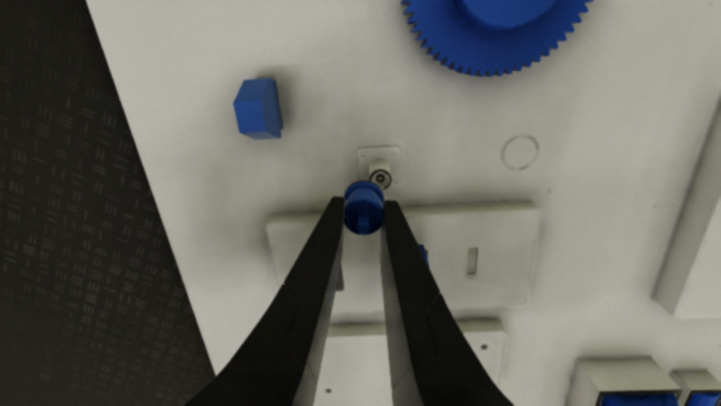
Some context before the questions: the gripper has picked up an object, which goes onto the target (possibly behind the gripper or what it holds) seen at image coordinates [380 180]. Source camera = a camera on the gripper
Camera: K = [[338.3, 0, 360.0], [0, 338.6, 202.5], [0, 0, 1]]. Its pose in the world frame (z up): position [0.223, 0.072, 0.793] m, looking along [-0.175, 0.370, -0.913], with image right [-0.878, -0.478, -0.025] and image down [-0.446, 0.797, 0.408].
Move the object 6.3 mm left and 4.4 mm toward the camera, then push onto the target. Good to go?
No. That move goes the wrong way. Shift the object 6.3 mm right and 4.4 mm toward the camera. Then guide it straight on.

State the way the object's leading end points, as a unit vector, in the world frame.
[0.02, -0.01, -1.00]

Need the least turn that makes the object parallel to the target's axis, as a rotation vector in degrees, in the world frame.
[1, 1, 0]

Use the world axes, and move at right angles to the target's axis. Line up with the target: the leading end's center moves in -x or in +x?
-x

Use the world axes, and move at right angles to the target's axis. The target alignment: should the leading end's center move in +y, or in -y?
-y

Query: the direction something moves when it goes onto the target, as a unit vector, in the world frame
[0.00, 0.00, -1.00]
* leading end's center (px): (363, 198)
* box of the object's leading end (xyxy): [343, 179, 384, 216]
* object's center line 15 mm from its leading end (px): (363, 217)
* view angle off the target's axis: 20°
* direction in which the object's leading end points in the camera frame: [0.01, -0.43, 0.90]
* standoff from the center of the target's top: 6.8 mm
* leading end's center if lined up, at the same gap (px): (381, 186)
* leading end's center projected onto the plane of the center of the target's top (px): (364, 191)
